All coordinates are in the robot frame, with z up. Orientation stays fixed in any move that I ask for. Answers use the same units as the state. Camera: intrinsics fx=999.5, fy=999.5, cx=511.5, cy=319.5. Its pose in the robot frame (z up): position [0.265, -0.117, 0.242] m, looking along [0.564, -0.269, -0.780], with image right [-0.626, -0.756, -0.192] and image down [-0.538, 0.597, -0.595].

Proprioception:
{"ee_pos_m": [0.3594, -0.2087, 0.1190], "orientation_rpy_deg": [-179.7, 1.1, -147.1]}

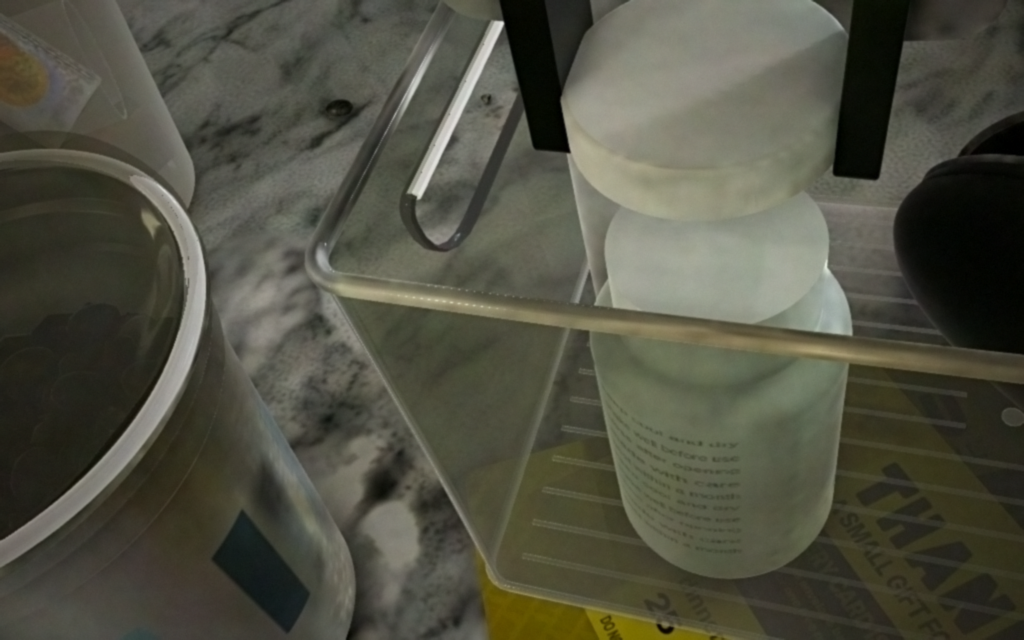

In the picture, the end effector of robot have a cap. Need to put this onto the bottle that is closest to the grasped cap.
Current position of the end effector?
[0.3594, -0.2087, 0.1190]
